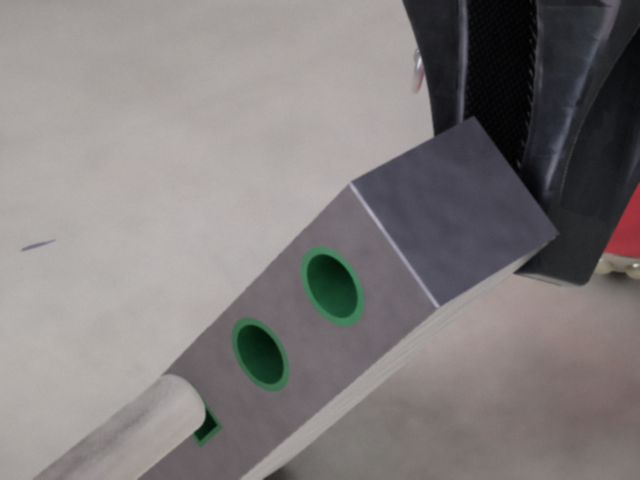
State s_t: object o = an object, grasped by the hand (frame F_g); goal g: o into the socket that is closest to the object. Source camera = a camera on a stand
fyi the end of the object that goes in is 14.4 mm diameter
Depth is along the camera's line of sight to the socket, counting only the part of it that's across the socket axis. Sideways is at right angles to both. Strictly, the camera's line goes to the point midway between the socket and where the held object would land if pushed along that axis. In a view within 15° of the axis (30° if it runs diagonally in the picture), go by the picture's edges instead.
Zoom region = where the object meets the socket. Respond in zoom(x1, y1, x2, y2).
zoom(20, 130, 370, 480)
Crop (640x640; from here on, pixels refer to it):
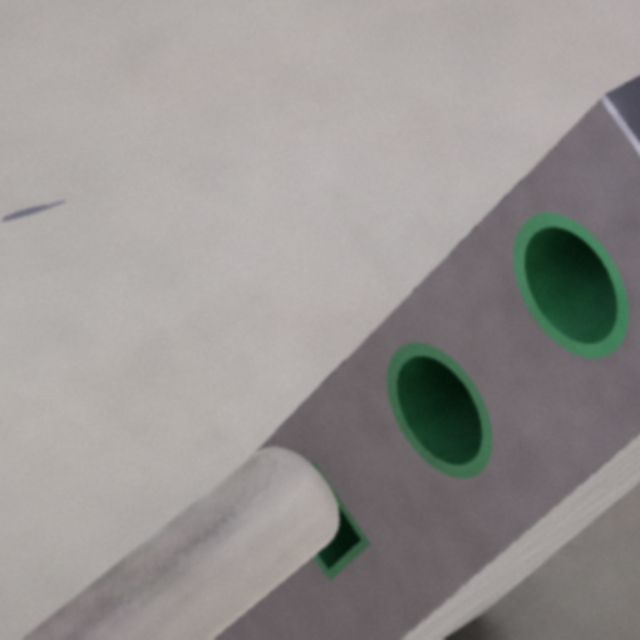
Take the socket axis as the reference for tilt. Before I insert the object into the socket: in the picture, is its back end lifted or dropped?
Dropped
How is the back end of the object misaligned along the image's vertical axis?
Tilted down
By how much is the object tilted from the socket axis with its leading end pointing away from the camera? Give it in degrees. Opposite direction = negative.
-6
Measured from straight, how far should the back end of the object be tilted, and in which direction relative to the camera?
6°, toward the camera
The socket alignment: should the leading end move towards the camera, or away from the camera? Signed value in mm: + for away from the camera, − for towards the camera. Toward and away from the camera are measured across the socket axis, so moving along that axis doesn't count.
4.0
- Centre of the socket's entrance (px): [439, 410]
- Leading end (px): [306, 486]
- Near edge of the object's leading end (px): [329, 474]
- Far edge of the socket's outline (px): [409, 428]
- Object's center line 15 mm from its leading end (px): [220, 555]
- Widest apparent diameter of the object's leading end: 110 px
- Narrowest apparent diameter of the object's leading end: 49 px
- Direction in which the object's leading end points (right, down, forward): [0.67, -0.53, 0.53]
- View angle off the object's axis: 64 degrees
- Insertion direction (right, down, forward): [0.69, -0.38, 0.62]
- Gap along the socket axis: 25.9 mm
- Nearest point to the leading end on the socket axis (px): [292, 496]
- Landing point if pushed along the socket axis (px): [453, 400]
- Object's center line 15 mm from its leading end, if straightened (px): [216, 538]
